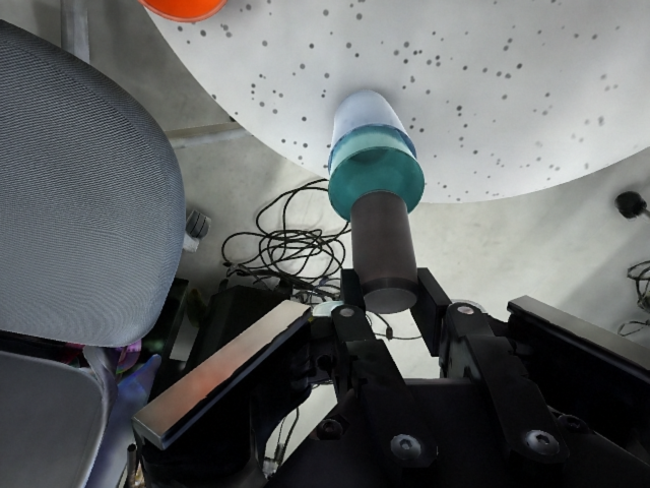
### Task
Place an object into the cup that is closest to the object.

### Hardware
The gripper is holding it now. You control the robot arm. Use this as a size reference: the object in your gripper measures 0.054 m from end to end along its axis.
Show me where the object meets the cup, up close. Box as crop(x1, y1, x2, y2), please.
crop(240, 90, 460, 310)
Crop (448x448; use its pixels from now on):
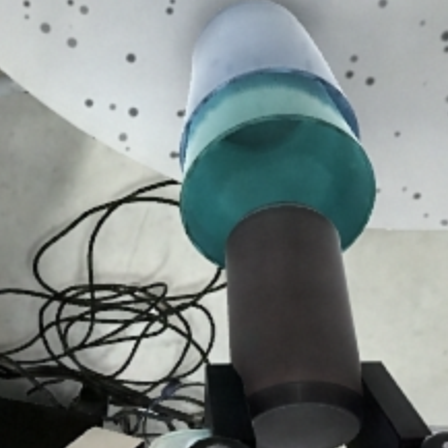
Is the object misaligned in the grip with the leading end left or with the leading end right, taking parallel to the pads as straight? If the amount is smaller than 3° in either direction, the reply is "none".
none
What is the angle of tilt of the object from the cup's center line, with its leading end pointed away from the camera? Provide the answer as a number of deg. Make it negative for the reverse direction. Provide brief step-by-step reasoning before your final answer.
If it were straight, the object would be seen about 36° from end-on
It's seen about 48° from end-on
Its rear end leans 48 - 36 = 12° away from the camera, so its leading end points toward the camera
Answer: -12
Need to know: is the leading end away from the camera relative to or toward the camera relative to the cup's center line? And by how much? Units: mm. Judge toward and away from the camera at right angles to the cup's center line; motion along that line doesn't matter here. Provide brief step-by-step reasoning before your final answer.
Leading end at (280, 235), cup at (277, 203)
Gap along the axis ≈ 4.4 mm
Pushed straight in, it lands at (278, 225)
Its miss has a component of 21.4 px away from the camera
Scale that way ≈ 3.36 px/mm
Offset = 21.4 / 3.36 = 6.4 mm
Answer: Away, 6.4 mm
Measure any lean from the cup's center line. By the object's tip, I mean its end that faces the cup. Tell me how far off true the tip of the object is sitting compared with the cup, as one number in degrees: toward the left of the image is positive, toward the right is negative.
-3°
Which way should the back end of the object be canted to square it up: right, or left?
It should be canted right.
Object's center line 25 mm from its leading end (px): (289, 317)
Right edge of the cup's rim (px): (370, 183)
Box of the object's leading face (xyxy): [229, 199, 331, 267]
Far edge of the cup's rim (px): (290, 275)
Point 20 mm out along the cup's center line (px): (286, 252)
